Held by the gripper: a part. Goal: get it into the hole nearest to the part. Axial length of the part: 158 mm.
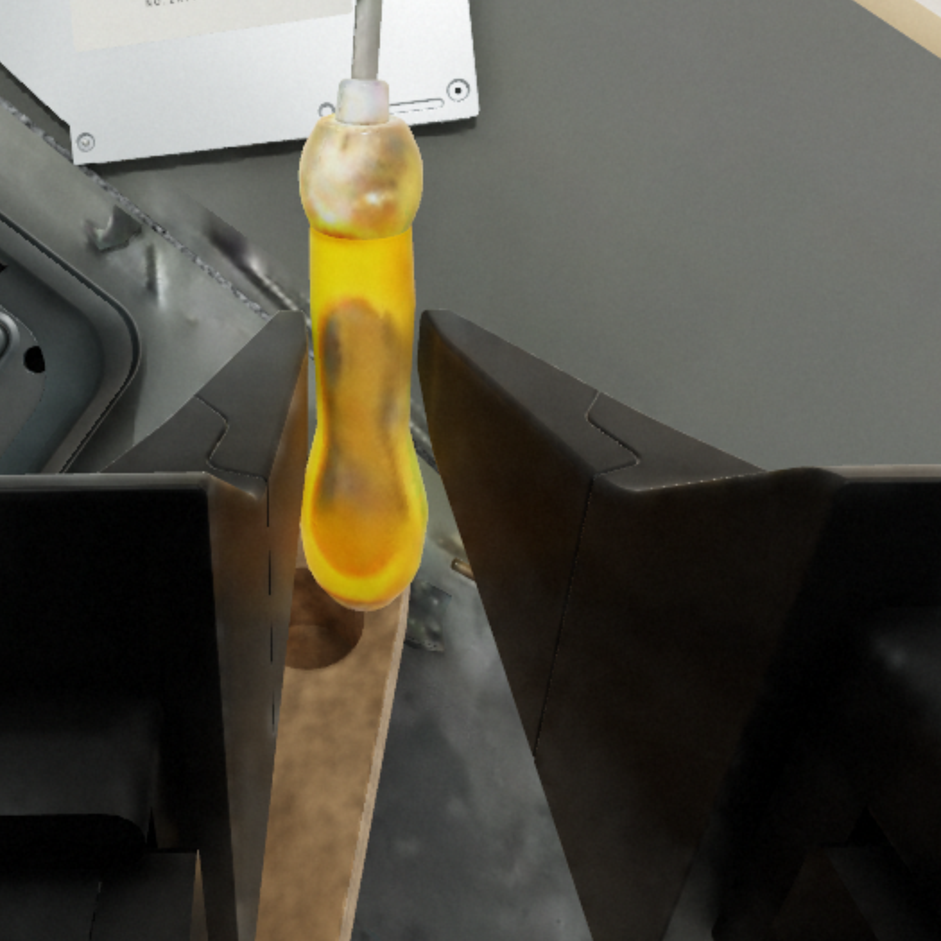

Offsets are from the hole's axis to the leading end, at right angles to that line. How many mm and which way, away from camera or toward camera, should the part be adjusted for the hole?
7.9 mm away from the camera.

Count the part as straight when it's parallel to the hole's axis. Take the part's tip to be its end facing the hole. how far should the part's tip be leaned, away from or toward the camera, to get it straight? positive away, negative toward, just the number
+8°

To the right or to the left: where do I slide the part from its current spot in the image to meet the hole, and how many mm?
To the left, 10.3 mm
